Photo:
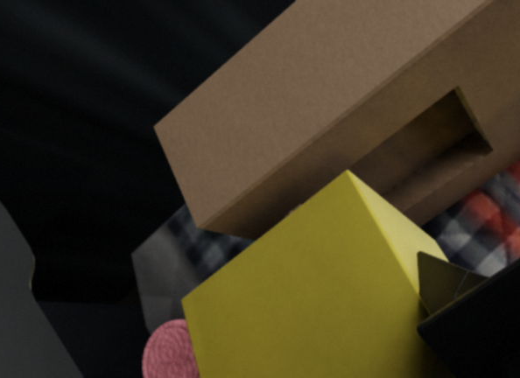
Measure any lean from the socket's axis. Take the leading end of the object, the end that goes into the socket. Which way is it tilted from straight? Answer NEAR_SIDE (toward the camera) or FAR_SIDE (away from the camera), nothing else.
FAR_SIDE
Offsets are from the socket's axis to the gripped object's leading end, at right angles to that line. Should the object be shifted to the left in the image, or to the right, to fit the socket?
It should be shifted to the right.
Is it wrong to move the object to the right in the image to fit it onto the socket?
No
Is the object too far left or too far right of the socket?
left
